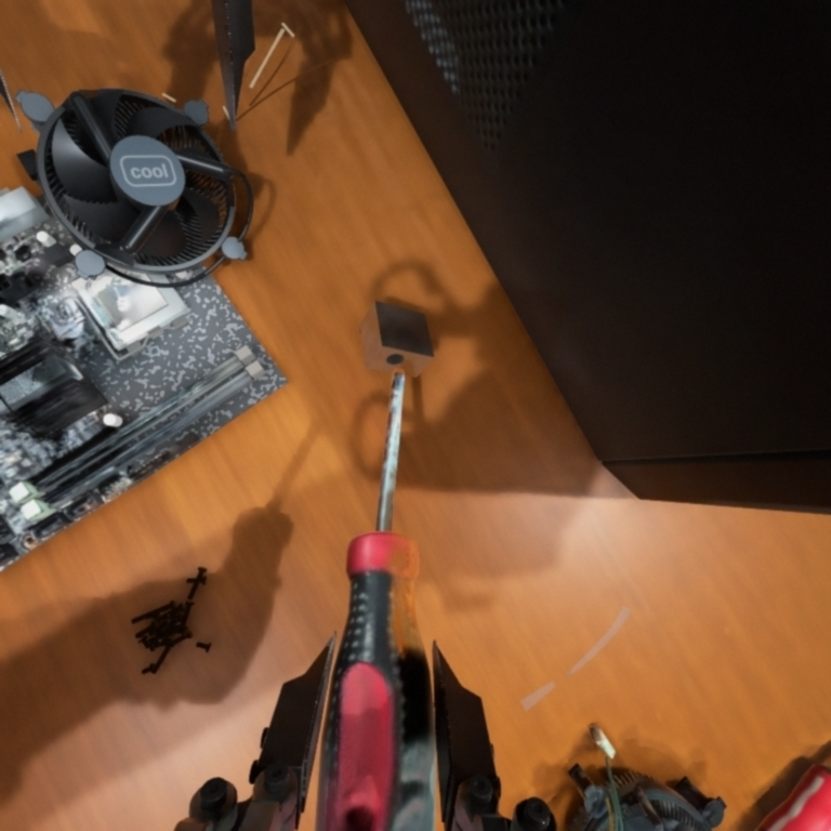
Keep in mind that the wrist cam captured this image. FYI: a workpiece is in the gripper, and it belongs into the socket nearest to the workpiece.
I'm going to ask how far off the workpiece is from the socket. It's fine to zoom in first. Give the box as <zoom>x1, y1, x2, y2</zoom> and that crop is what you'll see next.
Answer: <zoom>330, 290, 460, 420</zoom>
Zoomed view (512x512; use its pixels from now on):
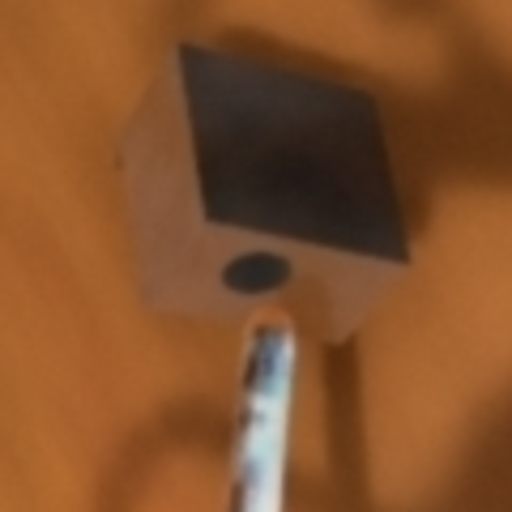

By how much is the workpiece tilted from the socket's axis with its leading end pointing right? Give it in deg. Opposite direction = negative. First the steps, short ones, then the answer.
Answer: Leading end at (270, 319)
20 mm back along its center line: (266, 436)
If it were straight, that would be at (291, 442)
The difference has a component of 24.0 px left
At about 7.67 px/mm, that's 24.0 / 7.67 = 3.1 mm
Its back end leans asin(3.1 / 20) = 9° that way, so its leading end points right
Answer: +9

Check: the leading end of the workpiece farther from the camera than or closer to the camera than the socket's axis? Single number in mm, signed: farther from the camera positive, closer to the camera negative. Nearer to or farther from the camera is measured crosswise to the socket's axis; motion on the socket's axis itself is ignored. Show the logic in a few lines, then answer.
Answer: Leading end at (270, 319), socket at (256, 273)
Gap along the axis ≈ 18.1 mm
Pushed straight in, it lands at (252, 215)
Its miss has a component of 58.2 px closer to the camera
Scale that way ≈ 4.27 px/mm
Offset = 58.2 / 4.27 = 13.6 mm
Answer: -13.6

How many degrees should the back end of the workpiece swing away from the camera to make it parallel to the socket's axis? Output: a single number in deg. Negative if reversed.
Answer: +6
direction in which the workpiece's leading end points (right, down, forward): [0.01, -0.82, 0.57]
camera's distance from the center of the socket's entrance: 28.0 cm
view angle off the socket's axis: 53 degrees
